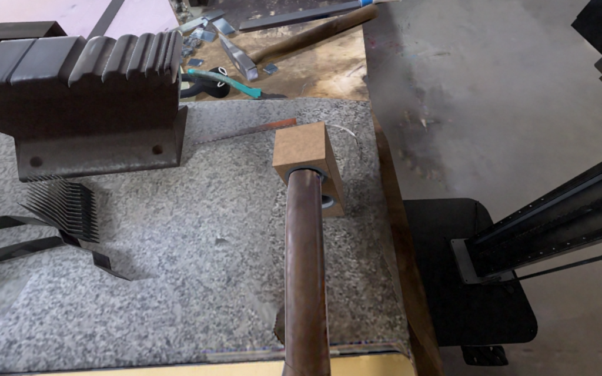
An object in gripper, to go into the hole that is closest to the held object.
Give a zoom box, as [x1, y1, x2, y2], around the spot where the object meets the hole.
[240, 140, 420, 320]
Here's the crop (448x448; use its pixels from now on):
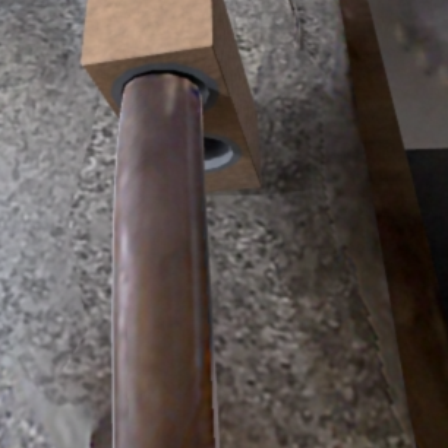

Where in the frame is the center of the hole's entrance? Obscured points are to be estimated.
(164, 94)

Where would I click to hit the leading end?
(161, 94)

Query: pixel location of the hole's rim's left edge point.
(120, 93)

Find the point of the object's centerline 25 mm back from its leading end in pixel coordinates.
(161, 162)

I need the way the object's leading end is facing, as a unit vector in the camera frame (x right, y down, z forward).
[0.02, -0.87, 0.50]

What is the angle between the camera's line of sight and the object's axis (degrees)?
57.8

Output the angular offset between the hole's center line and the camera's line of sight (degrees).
57.5

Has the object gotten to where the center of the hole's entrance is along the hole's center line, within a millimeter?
yes

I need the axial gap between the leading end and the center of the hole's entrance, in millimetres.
0.8

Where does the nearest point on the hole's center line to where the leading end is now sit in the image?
(164, 96)

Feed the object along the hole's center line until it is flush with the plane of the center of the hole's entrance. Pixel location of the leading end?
(162, 92)

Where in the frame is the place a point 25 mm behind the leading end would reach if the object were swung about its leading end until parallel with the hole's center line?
(160, 161)

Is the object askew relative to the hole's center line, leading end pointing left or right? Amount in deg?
0.5° left

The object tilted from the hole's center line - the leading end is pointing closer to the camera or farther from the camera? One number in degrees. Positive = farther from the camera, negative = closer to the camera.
-0.2
